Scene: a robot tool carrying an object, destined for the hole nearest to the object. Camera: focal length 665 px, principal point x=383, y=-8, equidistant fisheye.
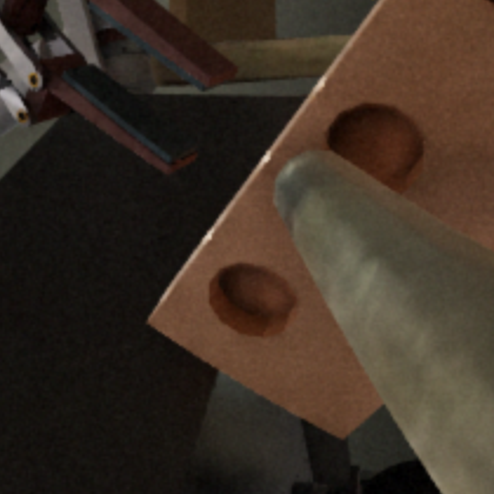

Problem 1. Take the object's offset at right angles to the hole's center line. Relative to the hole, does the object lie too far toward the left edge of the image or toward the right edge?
It lies too far toward the left edge.
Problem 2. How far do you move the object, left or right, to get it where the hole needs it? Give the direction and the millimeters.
14.4 mm right
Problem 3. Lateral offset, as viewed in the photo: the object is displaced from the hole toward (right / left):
Left
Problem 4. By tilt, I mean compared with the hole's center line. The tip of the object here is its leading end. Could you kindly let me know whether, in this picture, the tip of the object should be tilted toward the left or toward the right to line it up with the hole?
The tip should be tilted toward the right.
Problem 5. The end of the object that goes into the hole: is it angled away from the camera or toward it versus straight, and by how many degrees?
Away from the camera, 17°
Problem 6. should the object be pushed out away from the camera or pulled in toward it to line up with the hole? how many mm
pulled in toward the camera, 14.5 mm
